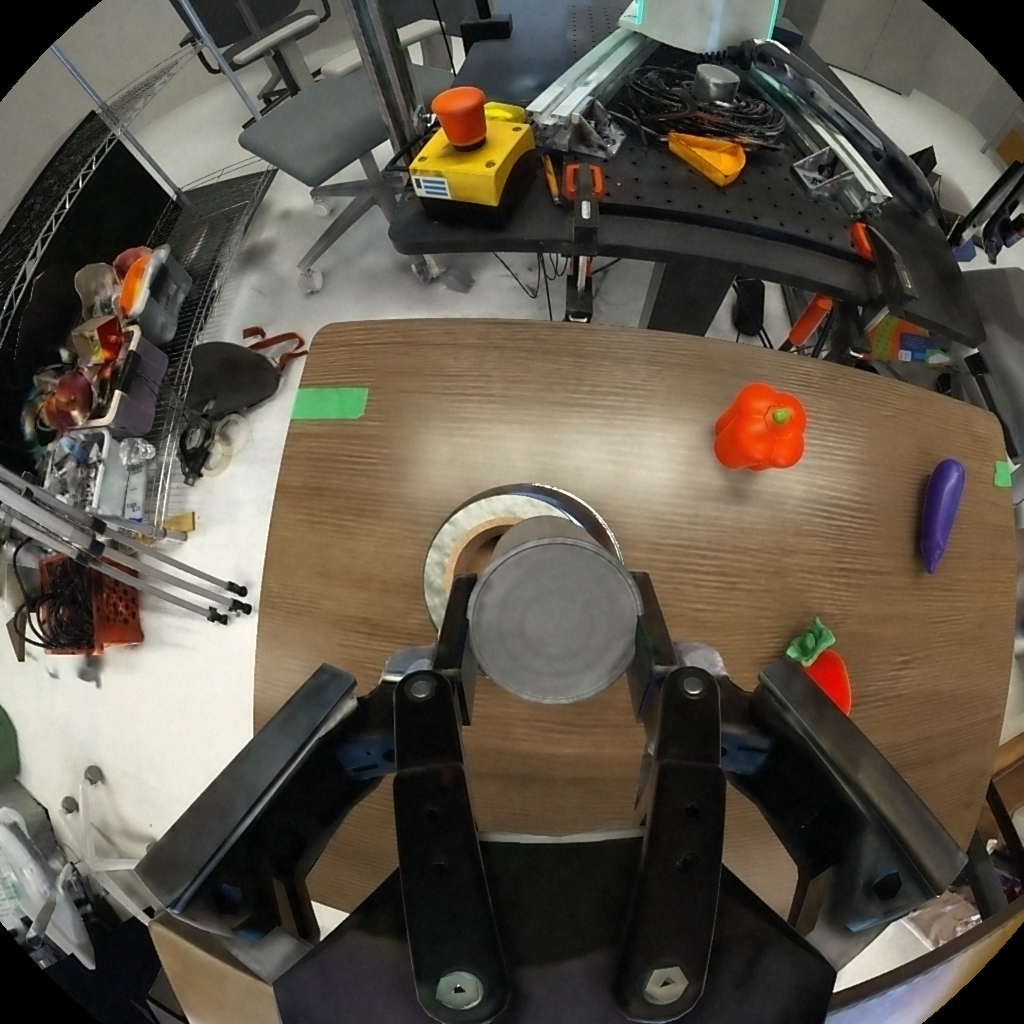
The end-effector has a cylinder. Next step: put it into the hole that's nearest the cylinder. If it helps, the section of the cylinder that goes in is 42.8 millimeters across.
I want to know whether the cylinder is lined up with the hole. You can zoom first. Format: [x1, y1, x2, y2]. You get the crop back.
[380, 390, 720, 730]
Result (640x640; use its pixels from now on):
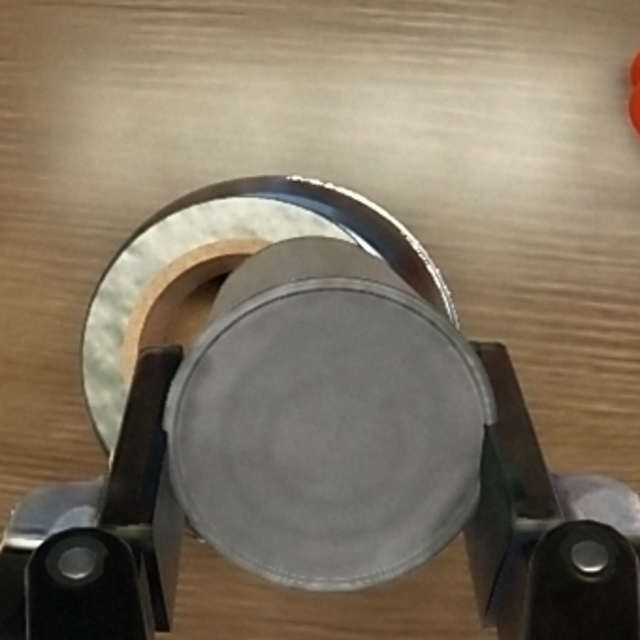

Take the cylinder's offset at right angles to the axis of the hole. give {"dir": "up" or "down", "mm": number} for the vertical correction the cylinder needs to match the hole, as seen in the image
{"dir": "down", "mm": 3.0}

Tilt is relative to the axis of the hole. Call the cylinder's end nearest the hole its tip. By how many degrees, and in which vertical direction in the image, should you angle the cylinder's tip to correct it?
14° down

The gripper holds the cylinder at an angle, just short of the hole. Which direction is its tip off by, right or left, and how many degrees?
Left, 3 degrees

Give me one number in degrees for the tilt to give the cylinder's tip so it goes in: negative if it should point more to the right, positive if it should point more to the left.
-3°

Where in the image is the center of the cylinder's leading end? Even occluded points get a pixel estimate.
(313, 342)

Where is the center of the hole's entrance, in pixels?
(241, 358)

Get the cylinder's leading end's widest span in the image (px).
214 px

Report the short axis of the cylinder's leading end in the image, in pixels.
208 px

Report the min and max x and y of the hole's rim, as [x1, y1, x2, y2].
[137, 253, 348, 465]

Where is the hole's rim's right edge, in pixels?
(349, 358)

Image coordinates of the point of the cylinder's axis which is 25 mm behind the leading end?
(318, 372)

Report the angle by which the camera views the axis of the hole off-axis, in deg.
6°

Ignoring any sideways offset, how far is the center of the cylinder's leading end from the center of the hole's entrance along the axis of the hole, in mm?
Can't tell exactly when looking along the axis: about 0 to 10 mm. A side view would settle it.

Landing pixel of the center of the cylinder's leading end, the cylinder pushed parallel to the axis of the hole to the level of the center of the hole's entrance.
(313, 344)

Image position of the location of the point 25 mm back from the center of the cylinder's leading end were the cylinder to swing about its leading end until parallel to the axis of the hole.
(311, 336)
